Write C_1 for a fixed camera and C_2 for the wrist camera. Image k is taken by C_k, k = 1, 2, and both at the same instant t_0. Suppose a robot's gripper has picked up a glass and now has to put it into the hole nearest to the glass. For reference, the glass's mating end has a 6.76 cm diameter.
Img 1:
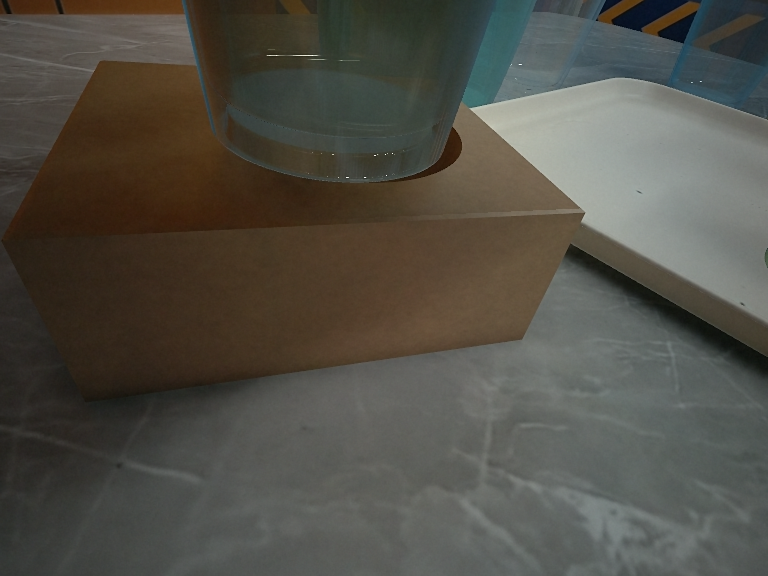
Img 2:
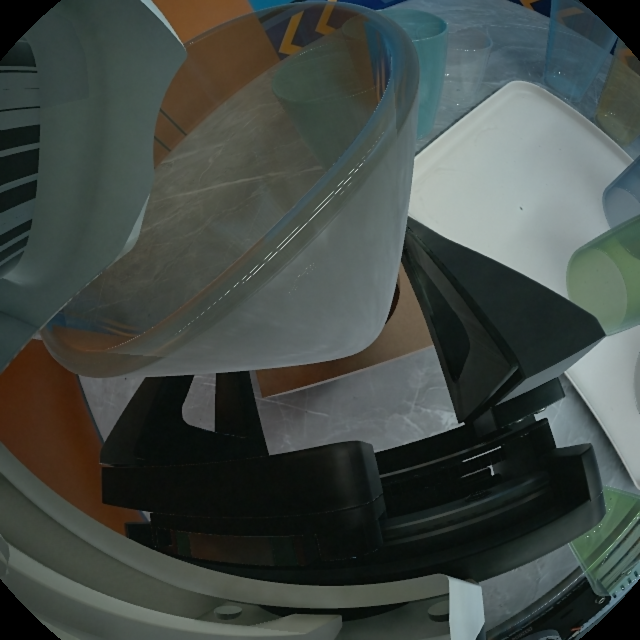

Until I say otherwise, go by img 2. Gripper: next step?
Move the glass 2.7 mm right and 12.9 mm up in the image. Then slide it straight in.
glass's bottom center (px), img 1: [331, 132]
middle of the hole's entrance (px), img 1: [344, 124]
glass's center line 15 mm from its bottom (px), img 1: [335, 71]
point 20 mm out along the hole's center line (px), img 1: [350, 48]
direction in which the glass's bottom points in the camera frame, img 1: [-0.14, 0.76, 0.63]
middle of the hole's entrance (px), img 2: [342, 286]
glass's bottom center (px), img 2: [337, 306]
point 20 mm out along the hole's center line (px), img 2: [334, 275]
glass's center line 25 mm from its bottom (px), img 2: [326, 294]
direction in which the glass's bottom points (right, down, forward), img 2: [0.27, 0.19, 0.94]
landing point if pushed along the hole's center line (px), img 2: [338, 307]
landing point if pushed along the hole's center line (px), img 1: [331, 140]

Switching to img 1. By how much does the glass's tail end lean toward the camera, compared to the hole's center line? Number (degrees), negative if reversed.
-1
